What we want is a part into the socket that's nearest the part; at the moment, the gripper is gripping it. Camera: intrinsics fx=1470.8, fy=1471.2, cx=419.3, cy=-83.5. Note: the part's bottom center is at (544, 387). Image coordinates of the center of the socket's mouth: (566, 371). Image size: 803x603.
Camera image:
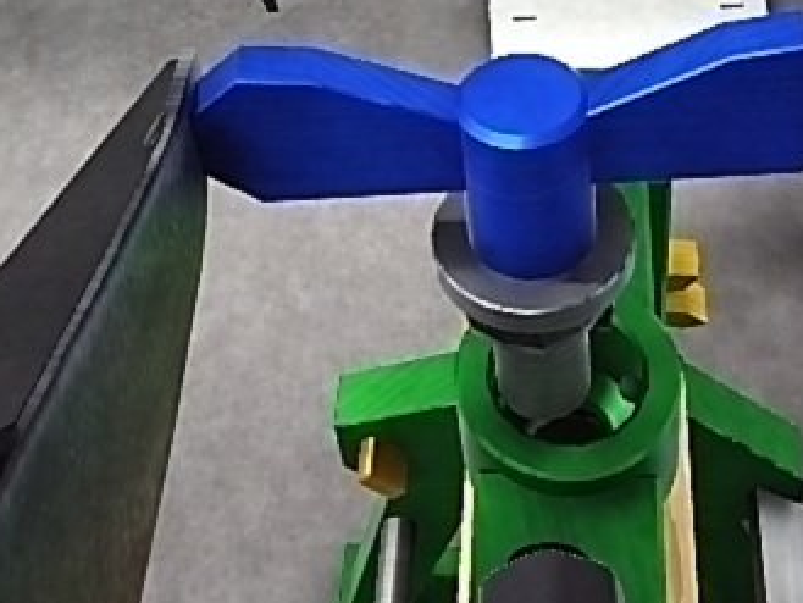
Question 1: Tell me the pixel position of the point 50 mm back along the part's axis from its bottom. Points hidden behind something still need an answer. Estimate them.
(522, 108)

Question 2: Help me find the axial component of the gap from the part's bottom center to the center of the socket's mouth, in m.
0.0013 m

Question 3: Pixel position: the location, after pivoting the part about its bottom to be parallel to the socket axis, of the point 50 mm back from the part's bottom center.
(531, 138)

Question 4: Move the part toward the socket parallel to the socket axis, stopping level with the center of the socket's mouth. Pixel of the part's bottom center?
(544, 392)

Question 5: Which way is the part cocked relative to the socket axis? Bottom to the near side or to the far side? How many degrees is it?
Near side, 5 deg

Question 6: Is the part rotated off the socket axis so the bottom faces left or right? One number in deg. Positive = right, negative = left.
1

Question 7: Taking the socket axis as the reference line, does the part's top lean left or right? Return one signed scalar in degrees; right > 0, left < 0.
-1

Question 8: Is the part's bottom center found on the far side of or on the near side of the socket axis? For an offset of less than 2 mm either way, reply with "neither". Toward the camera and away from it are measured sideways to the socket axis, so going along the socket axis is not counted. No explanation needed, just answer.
Near side
